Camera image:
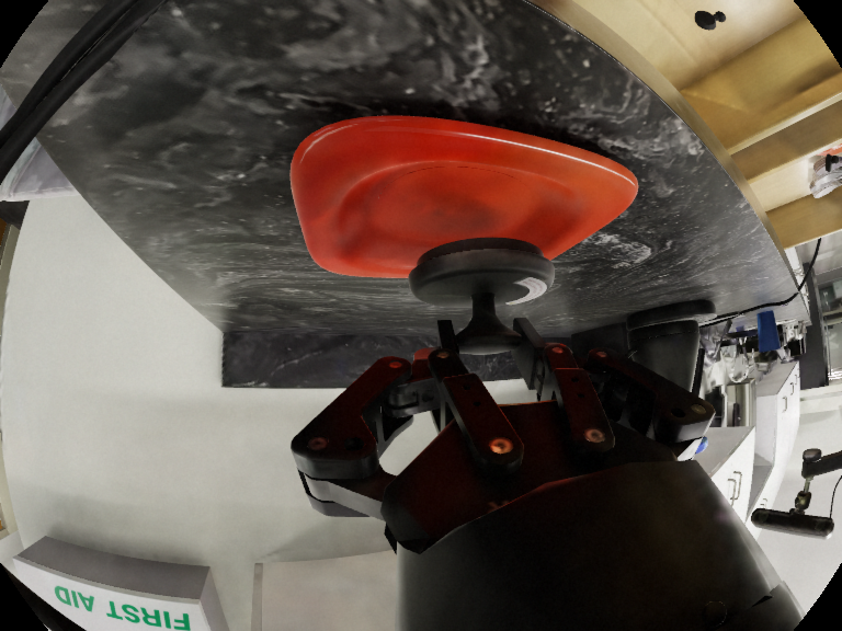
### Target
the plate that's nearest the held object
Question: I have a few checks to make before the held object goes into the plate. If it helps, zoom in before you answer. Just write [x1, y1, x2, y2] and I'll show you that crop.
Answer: [200, 10, 680, 490]
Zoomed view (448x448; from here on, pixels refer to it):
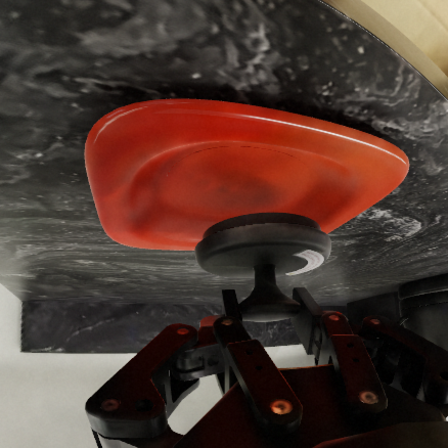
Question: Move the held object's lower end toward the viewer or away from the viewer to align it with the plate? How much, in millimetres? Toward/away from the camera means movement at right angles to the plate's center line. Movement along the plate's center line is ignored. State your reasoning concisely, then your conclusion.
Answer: Leading end at (262, 237), plate at (237, 212)
Gap along the axis ≈ 11.2 mm
Pushed straight in, it lands at (260, 218)
Its miss has a component of 8.2 px away from the viewer
Scale that way ≈ 0.7 px/mm
Offset = 8.2 / 0.7 = 11.7 mm
Answer: 11.7 mm toward
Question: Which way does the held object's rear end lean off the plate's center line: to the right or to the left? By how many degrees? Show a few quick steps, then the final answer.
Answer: Leading end at (262, 237)
30 mm back along its center line: (265, 289)
If it were straight, that would be at (266, 290)
The difference has a component of 0.6 px to the left
At about 1.86 px/mm, that's 0.6 / 1.86 = 0.3 mm
Its rear end leans asin(0.3 / 30) = 1° that way, so its leading end points to the right
Answer: 1° left
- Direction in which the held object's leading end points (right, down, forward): [-0.03, -0.98, 0.20]
